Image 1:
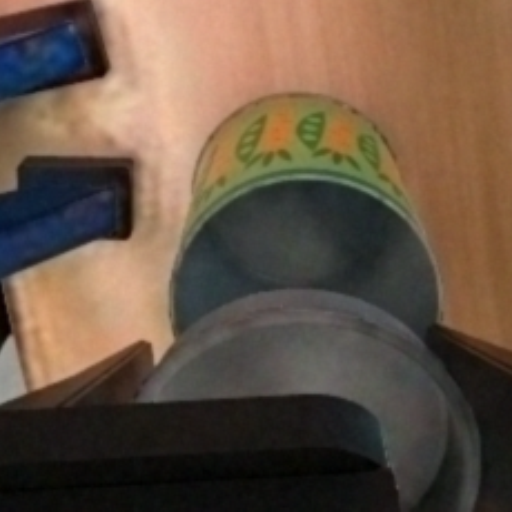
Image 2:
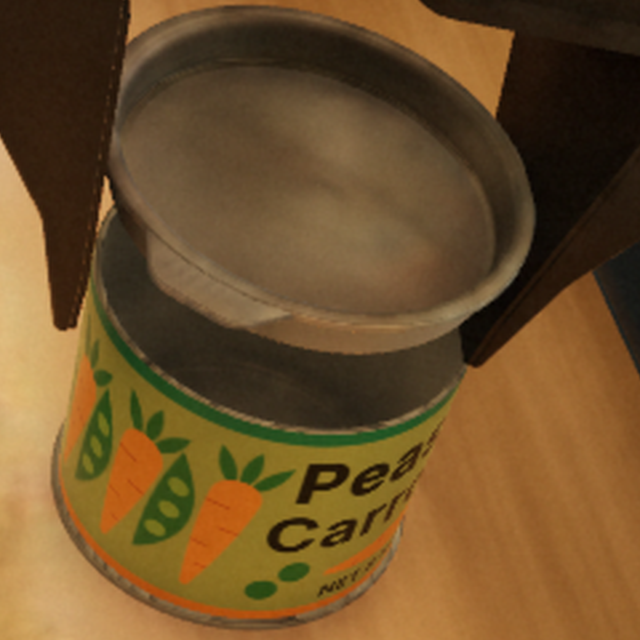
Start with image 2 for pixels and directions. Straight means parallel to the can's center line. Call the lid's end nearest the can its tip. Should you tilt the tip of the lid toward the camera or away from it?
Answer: toward
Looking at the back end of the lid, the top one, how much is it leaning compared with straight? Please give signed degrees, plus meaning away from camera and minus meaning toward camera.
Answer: -2°
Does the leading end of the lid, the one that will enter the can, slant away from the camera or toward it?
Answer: away
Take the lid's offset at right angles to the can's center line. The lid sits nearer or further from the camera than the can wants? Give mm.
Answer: Nearer, 7.9 mm.
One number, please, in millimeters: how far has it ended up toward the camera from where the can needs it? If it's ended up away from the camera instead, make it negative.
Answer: +7.9 mm
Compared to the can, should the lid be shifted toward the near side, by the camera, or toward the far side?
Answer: Toward the far side, 7.9 mm.
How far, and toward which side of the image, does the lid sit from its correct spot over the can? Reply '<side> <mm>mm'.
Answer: left 0.9mm
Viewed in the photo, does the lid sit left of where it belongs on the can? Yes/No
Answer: Yes
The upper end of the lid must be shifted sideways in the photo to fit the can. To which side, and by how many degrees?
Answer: Left, 2°
